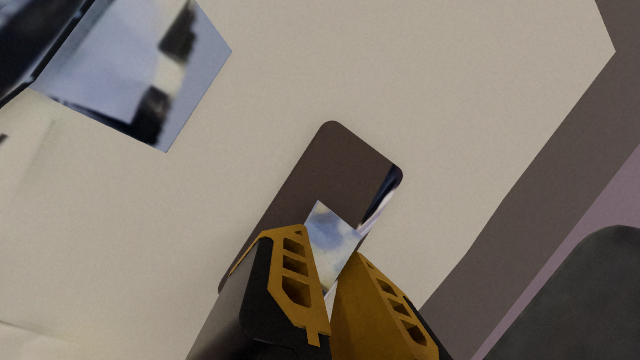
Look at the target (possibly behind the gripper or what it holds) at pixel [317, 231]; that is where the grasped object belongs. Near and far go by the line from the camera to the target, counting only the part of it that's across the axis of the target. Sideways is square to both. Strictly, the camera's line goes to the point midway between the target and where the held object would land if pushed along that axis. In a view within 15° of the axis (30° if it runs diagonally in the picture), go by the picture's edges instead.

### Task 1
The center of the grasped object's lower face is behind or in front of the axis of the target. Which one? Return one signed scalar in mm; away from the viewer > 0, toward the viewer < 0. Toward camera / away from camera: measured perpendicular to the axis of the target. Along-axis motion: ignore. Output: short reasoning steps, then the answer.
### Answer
Leading end at (321, 246), target at (317, 231)
Gap along the axis ≈ 12.3 mm
Pushed straight on, it lands at (317, 236)
Its miss has a component of 4.3 px away from the viewer
Scale that way ≈ 1.31 px/mm
Offset = 4.3 / 1.31 = 3.3 mm
=> 3.3
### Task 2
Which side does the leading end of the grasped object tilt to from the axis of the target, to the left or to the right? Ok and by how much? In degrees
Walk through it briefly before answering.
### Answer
Leading end at (321, 246)
10 mm back along its center line: (326, 254)
If it were straight, that would be at (326, 255)
The difference has a component of 0.4 px to the right
At about 1.78 px/mm, that's 0.4 / 1.78 = 0.2 mm
Its back end leans asin(0.2 / 10) = 1° that way, so its leading end points to the left
=> Left, 1°
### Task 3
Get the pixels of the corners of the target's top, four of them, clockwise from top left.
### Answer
(325, 111), (409, 173), (309, 326), (212, 296)
